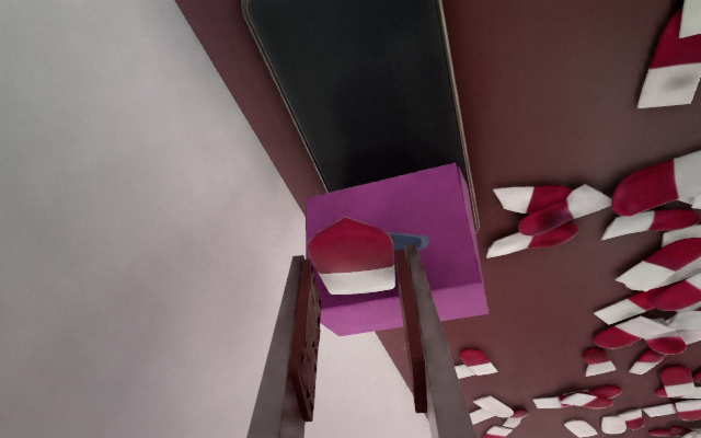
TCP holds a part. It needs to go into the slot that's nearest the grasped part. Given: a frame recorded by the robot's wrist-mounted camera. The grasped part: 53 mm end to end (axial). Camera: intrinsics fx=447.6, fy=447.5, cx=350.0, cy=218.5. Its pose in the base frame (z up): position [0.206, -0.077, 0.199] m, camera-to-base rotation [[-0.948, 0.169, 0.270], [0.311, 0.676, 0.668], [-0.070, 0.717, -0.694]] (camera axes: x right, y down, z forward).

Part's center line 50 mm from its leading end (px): (345, 229)
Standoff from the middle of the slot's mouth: 5.7 mm
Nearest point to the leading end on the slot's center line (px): (380, 238)
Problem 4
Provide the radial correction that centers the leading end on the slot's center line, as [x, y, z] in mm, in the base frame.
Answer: [-8.1, -4.9, -17.6]
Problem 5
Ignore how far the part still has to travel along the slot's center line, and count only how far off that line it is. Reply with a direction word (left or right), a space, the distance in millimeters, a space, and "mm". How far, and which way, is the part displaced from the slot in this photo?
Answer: left 7.8 mm
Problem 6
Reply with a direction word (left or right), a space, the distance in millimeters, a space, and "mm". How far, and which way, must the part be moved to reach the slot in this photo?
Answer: right 7.8 mm
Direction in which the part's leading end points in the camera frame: [0.11, 0.44, 0.89]
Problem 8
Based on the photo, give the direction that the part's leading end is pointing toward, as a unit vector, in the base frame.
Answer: [0.21, 0.93, -0.31]
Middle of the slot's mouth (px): (384, 244)
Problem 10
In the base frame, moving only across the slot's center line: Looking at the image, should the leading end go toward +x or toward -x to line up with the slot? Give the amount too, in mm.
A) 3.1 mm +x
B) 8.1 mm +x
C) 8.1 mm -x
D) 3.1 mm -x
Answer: C
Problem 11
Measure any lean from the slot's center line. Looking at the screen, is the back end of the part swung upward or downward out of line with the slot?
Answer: downward
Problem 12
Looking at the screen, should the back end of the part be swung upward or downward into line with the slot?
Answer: upward
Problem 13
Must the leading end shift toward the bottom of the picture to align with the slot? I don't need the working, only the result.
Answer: No
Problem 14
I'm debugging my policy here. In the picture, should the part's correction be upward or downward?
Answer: Upward
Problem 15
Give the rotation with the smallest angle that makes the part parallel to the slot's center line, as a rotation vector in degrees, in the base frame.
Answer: [3, 3, 12]
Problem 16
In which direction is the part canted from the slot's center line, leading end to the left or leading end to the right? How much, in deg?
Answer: Left, 12.4°
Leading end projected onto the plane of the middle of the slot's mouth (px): (366, 292)
